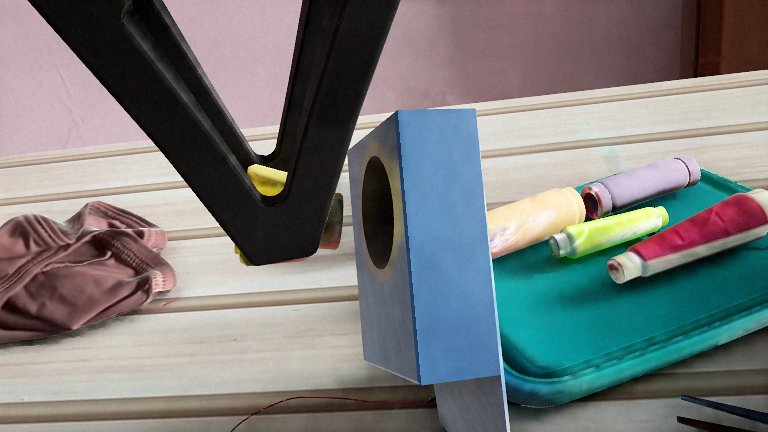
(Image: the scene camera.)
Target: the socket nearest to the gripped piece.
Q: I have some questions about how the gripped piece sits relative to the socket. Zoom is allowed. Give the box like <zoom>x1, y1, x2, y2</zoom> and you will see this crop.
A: <zoom>250, 100, 500, 350</zoom>
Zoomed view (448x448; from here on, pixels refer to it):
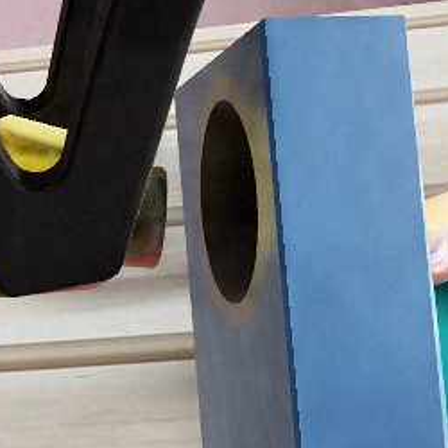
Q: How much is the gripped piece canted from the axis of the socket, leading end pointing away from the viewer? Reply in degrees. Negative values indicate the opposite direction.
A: -6.2
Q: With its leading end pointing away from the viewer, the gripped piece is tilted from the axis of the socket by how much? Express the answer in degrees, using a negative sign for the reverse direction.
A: -6.2
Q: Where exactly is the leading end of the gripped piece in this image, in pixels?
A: (161,218)
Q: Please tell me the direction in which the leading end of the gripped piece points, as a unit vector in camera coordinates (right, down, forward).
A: [0.98, 0.06, 0.17]
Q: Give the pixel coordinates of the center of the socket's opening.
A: (226,203)
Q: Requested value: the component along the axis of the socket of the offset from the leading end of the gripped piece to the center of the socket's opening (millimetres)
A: 8.5
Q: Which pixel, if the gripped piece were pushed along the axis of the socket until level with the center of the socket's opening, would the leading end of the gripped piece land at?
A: (224,214)
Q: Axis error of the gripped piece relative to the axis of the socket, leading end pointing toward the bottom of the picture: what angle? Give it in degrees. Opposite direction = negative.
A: 7.3
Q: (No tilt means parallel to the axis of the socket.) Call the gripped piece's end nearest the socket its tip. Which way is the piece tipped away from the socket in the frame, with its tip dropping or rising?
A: dropping
